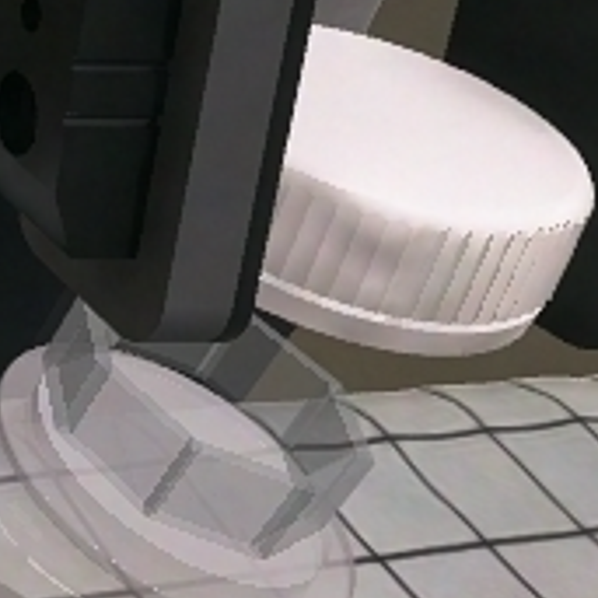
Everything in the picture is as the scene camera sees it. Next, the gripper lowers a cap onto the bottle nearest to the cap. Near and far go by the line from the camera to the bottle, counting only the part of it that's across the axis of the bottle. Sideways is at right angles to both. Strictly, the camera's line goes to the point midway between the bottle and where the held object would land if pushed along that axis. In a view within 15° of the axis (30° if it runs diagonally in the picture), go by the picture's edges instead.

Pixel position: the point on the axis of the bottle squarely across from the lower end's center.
[318, 236]
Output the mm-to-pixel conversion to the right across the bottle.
13.9
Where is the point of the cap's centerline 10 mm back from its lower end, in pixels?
[359, 128]
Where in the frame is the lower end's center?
[316, 231]
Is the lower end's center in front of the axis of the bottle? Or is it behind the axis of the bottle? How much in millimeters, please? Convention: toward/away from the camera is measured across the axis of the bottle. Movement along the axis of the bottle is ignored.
Behind, 0.6 mm
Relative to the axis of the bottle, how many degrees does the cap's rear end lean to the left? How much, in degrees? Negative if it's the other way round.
9
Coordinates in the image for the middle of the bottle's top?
[221, 374]
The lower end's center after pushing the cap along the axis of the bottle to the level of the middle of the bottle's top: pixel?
[220, 369]
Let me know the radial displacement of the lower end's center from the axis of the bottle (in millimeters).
0.7 mm
